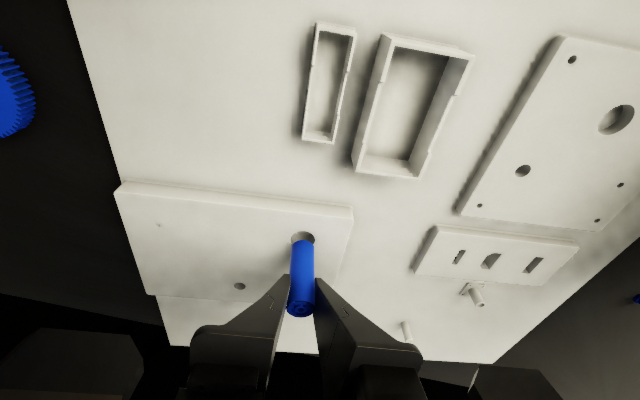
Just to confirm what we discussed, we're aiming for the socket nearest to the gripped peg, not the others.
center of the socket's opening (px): (302, 240)
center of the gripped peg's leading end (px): (302, 247)
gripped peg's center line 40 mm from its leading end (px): (301, 296)
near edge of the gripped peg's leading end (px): (303, 239)
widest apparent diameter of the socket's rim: 24 px
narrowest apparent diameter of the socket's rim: 17 px
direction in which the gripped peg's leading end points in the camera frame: [-0.03, -0.58, 0.81]
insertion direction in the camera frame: [-0.02, -0.60, 0.80]
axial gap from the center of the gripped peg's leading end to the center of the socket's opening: 1.9 mm
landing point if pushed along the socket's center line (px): (302, 245)
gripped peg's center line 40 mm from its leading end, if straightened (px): (300, 297)

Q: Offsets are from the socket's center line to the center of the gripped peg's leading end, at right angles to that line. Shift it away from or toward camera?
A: Toward
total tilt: 0.9 deg
